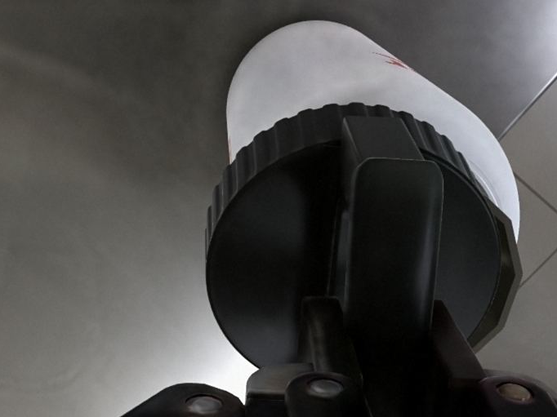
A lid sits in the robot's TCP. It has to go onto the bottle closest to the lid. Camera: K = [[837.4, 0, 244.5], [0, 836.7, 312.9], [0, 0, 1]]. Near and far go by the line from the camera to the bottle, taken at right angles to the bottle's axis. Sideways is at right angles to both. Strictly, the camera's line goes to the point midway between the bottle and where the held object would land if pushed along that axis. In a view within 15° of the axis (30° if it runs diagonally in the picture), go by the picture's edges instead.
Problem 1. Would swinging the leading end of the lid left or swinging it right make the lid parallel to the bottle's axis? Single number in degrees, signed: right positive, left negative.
-5

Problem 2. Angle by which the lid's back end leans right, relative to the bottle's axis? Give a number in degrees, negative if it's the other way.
-5

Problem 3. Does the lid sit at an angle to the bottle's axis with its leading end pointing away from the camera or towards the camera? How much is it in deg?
Towards, 6°

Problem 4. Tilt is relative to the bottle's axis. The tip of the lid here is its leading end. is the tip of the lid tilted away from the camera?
no

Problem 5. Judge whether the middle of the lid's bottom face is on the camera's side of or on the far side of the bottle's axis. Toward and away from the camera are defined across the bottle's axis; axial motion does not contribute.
Camera's side

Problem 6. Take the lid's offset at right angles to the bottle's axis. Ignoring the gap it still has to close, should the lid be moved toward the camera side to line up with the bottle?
No

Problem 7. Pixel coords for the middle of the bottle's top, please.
[406, 283]

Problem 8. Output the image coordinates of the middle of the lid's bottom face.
[342, 235]

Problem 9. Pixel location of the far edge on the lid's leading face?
[395, 336]

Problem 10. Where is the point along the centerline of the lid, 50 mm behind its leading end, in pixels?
[369, 350]

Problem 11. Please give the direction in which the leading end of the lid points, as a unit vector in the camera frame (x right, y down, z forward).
[-0.01, -0.54, 0.84]

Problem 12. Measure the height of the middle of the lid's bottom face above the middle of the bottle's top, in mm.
8.4 mm

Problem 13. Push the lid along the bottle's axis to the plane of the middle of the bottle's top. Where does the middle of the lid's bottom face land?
[338, 225]
